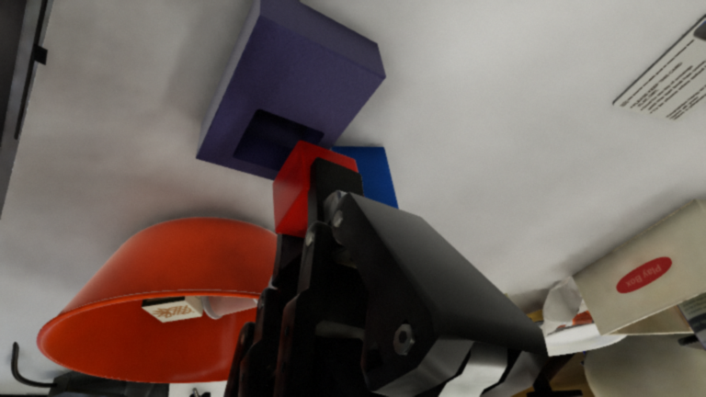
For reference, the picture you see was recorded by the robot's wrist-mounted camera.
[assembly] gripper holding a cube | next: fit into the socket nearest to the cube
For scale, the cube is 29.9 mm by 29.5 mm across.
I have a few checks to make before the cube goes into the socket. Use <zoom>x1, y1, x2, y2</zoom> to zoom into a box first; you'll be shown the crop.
<zoom>100, 0, 400, 300</zoom>
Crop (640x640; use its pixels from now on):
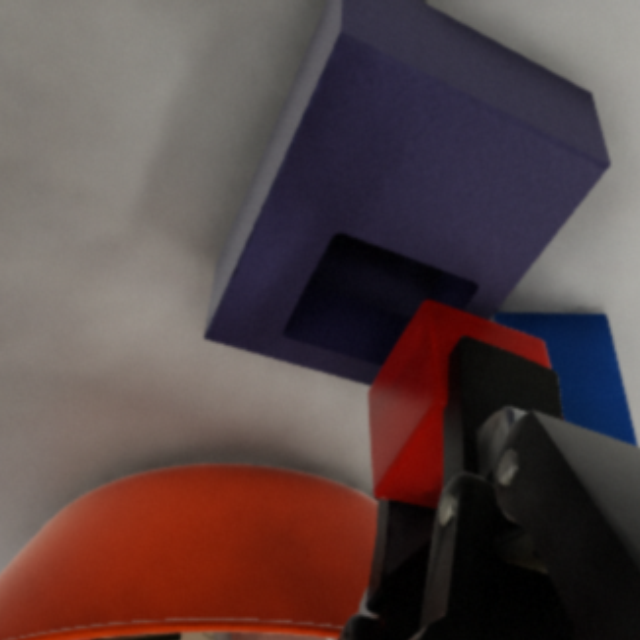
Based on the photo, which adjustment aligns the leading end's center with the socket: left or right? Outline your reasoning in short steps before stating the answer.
Leading end at [454, 365], socket at [378, 310]
Gap along the axis ≈ 4.3 mm
Pushed straight in, it lands at [453, 350]
Its miss has a component of 73.1 px right
Scale that way ≈ 4.72 px/mm
Offset = 73.1 / 4.72 = 15.5 mm
Answer: left
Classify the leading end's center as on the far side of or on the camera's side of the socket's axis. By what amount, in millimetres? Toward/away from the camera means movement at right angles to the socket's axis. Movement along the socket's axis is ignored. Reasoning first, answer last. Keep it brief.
Leading end at [454, 365], socket at [378, 310]
Gap along the axis ≈ 4.3 mm
Pushed straight in, it lands at [453, 350]
Its miss has a component of 41.8 px away from the camera
Scale that way ≈ 3.21 px/mm
Offset = 41.8 / 3.21 = 13.0 mm
Answer: 13.0 mm to the far side
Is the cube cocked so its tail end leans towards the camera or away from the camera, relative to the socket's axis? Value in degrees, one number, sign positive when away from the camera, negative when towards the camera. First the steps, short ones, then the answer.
If it were straight, the cube would be seen about 49° from end-on
It's seen about 44° from end-on
Its tail end leans 49 - 44 = 5° towards the camera, so its leading end points away from the camera
Answer: -5
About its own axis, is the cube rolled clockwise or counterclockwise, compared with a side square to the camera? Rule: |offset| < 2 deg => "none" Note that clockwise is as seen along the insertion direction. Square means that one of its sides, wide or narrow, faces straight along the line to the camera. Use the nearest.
clockwise
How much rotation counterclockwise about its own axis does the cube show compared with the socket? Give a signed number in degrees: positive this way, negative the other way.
-1
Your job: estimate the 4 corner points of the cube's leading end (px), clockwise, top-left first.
[424, 294], [546, 338], [480, 425], [363, 391]
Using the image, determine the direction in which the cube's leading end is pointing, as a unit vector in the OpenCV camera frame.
[-0.17, -0.74, 0.66]
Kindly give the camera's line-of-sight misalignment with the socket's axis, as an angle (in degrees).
45
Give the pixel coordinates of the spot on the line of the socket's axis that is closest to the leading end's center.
[378, 325]
